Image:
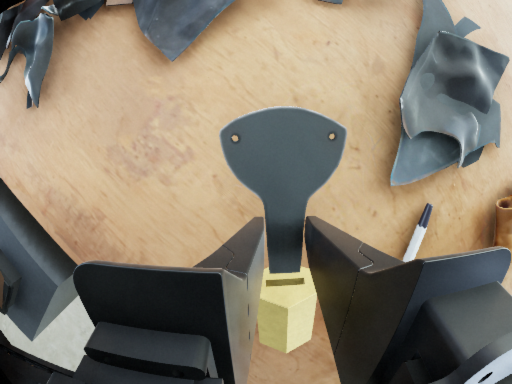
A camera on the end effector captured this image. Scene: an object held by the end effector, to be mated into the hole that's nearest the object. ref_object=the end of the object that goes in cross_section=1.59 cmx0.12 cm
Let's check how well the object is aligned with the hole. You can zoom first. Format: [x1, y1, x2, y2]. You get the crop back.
[170, 140, 370, 340]
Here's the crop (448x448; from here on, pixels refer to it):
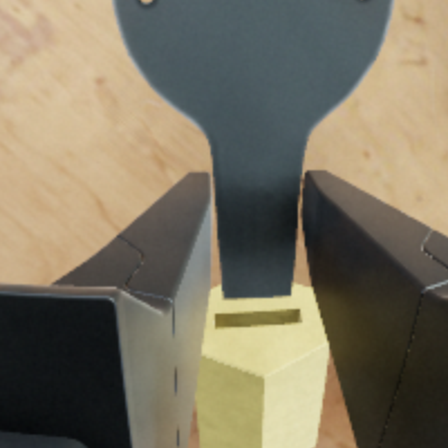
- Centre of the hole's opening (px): [258, 318]
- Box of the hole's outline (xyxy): [214, 308, 302, 328]
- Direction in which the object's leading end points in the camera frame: [0.05, 0.94, 0.35]
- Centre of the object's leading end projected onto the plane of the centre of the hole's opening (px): [256, 333]
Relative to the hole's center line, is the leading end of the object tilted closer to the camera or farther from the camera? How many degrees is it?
5° closer
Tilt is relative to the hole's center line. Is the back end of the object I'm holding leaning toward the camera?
No.
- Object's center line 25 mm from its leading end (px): [257, 190]
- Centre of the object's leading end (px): [256, 296]
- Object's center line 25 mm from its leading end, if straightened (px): [256, 196]
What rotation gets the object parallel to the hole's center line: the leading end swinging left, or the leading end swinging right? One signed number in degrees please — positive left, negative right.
0
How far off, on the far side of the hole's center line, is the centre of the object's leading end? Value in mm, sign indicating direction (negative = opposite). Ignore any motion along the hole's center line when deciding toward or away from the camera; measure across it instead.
-5
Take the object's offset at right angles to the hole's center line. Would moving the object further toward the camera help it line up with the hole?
No
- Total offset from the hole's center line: 5 mm
